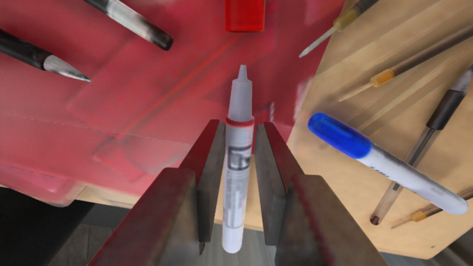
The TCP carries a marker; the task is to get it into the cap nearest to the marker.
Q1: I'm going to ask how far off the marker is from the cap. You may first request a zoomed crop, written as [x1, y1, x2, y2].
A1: [190, 20, 330, 160]
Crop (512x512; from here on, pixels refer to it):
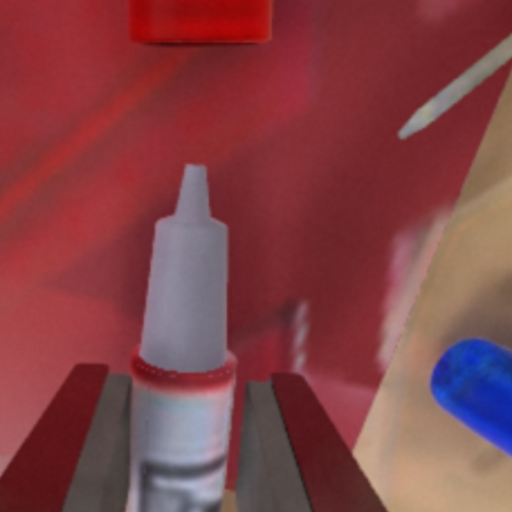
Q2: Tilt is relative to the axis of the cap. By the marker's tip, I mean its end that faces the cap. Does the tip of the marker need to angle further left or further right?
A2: Further left
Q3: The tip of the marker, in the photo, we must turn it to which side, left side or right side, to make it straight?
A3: left
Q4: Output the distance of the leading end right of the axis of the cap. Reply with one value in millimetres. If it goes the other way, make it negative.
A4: 0
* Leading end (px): (195, 165)
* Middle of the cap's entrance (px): (199, 44)
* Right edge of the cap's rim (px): (259, 43)
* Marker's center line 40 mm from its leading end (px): (174, 455)
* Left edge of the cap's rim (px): (138, 44)
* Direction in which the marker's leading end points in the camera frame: [0.06, -0.90, -0.43]
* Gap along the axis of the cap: 13 mm
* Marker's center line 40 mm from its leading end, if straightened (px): (192, 452)
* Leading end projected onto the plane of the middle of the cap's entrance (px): (197, 43)
